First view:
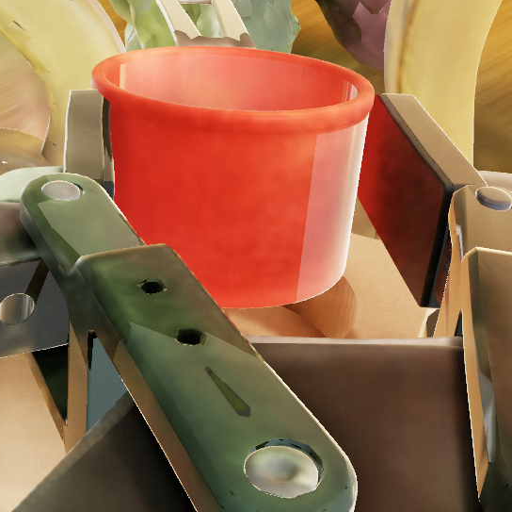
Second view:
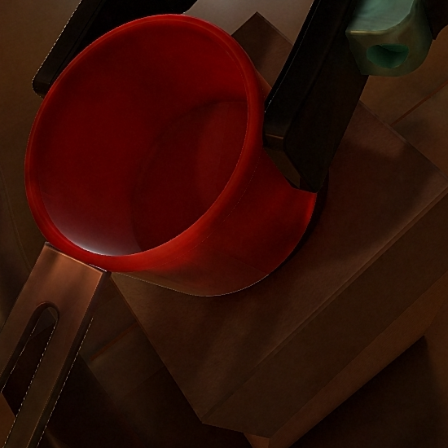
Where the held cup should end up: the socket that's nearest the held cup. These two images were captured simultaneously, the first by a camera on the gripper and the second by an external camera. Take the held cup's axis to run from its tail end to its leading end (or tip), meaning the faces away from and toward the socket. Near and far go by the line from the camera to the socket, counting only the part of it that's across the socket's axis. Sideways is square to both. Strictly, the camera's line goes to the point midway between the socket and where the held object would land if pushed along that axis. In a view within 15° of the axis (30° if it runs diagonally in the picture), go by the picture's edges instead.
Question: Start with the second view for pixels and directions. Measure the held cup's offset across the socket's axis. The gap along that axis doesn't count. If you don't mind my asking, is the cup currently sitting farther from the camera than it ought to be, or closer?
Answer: closer
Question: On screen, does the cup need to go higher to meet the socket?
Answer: Yes
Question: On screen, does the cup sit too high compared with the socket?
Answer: No
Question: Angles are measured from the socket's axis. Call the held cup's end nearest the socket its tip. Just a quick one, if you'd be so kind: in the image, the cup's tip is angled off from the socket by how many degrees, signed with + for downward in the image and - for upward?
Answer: -4°
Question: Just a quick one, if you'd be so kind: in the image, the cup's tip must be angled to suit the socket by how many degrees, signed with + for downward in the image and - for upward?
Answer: +4°
